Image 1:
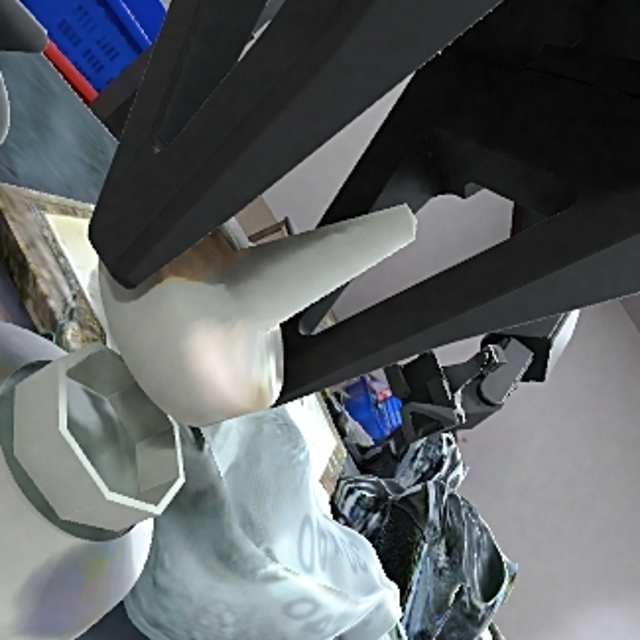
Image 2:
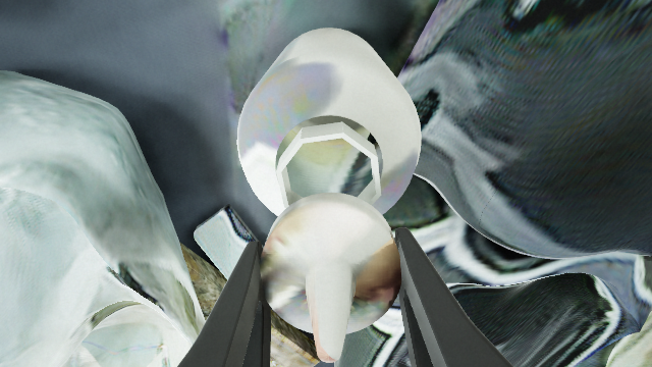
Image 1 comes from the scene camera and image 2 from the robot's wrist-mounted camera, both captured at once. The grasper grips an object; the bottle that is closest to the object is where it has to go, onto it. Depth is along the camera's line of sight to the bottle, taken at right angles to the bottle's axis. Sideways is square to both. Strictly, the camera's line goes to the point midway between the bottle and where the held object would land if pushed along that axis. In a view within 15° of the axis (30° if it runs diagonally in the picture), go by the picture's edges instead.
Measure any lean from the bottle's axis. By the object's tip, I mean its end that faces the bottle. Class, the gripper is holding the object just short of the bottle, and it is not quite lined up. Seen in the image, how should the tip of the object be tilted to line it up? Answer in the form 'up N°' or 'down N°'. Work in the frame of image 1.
down 6.2°

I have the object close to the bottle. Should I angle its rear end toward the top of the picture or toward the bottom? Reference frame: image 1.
Top

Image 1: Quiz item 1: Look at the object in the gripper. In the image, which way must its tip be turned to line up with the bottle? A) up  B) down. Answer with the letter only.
B

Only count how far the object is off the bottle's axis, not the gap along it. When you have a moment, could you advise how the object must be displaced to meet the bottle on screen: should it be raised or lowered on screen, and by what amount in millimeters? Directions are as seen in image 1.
Lowered, 11.0 mm

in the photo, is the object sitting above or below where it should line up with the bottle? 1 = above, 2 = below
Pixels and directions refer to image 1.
1

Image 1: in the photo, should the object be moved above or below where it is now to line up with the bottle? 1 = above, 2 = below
2

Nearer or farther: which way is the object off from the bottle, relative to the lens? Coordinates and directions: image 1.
Farther

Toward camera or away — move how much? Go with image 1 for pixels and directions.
13.1 mm toward the camera.

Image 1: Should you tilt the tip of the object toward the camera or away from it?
toward

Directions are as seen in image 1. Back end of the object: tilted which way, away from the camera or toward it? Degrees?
Toward the camera, 5.7°
